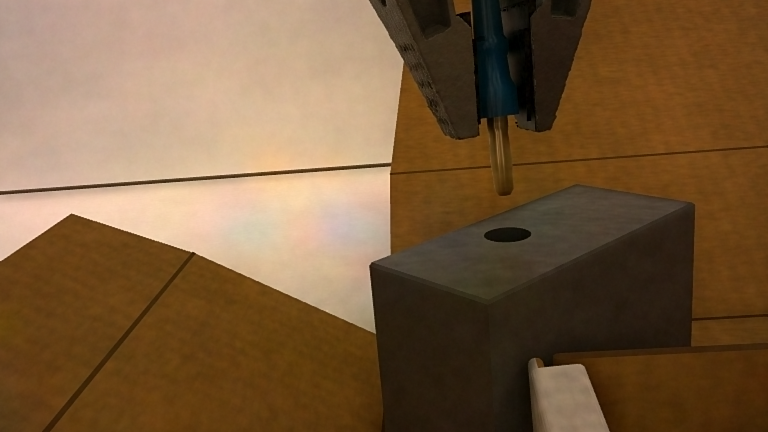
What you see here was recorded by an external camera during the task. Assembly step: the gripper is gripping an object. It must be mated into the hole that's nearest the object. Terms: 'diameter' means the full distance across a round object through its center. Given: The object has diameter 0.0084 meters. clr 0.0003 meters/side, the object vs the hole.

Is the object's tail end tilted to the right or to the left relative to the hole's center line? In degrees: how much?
left, 3 degrees
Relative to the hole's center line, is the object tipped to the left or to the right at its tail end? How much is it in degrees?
left, 3 degrees
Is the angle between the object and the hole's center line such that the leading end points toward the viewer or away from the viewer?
toward
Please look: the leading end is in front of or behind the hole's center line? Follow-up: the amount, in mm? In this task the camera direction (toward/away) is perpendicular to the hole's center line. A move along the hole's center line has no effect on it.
behind, 2 mm
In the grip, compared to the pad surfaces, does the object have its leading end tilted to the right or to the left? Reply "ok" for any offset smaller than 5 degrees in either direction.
ok
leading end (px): [504, 196]
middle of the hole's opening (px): [507, 234]
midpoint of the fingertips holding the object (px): [495, 98]
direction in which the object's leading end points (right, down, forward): [0.12, 0.99, 0.12]
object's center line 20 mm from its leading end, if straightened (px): [500, 91]
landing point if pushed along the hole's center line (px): [506, 231]
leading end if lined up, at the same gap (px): [505, 198]
